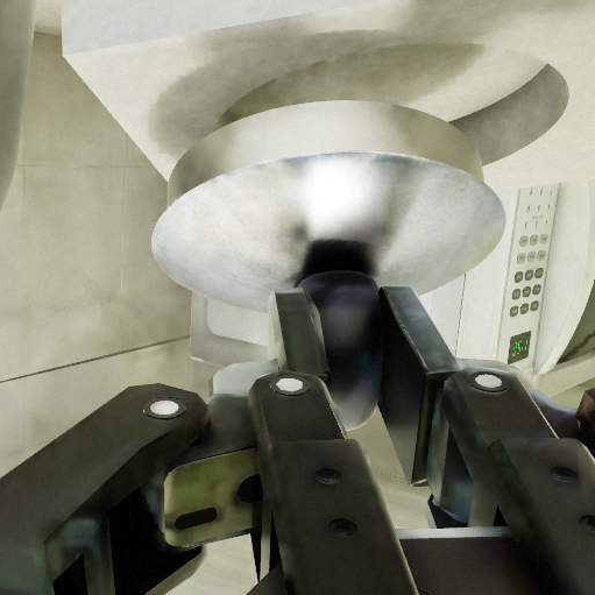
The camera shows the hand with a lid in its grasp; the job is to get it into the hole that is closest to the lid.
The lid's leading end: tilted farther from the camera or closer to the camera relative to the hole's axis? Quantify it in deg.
10° farther

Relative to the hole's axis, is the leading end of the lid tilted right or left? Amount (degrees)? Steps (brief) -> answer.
Leading end at (321, 193)
30 mm back along its center line: (329, 321)
If it were straight, that would be at (332, 328)
The difference has a component of 1.4 px left
At about 4.78 px/mm, that's 1.4 / 4.78 = 0.3 mm
Its rear end leans asin(0.3 / 30) = 1° that way, so its leading end points right
Answer: 1° right

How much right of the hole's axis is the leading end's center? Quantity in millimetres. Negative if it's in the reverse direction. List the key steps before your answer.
Leading end at (321, 193), hole at (384, 132)
Gap along the axis ≈ 16.1 mm
Pushed straight in, it lands at (316, 123)
Its miss has a component of 66.8 px left
Scale that way ≈ 4.52 px/mm
Offset = 66.8 / 4.52 = 14.8 mm
Answer: -14.8

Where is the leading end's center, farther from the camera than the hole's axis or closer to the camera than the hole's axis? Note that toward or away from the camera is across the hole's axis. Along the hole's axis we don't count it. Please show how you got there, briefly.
Leading end at (321, 193), hole at (384, 132)
Gap along the axis ≈ 16.1 mm
Pushed straight in, it lands at (316, 123)
Its miss has a component of 17.5 px closer to the camera
Scale that way ≈ 1.79 px/mm
Offset = 17.5 / 1.79 = 9.8 mm
Answer: Closer
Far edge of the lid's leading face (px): (331, 257)
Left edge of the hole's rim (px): (214, 153)
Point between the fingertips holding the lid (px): (337, 336)
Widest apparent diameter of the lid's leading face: 315 px
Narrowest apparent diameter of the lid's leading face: 156 px
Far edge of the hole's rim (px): (383, 189)
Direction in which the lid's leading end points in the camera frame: [-0.02, -0.95, 0.30]
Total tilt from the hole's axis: 10°
